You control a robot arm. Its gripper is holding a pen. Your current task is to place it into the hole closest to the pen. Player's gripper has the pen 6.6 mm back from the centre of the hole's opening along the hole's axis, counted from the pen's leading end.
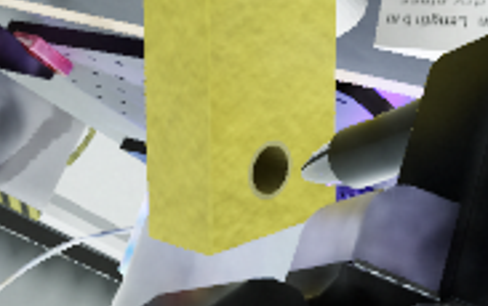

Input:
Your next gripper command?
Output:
Swing the pen's back end 14.5° down in the image and 23.5° away from the camera, pivoting on its leading end. Move the pen 1 mm down in the image and 4 mm toward the camera. Then push it straight in.
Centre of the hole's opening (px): (270, 169)
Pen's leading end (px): (309, 171)
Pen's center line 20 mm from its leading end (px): (360, 154)
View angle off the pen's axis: 28.5°
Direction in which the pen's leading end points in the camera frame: [-0.58, 0.28, 0.77]
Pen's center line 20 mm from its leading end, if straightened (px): (389, 190)
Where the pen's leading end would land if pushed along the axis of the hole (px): (285, 166)
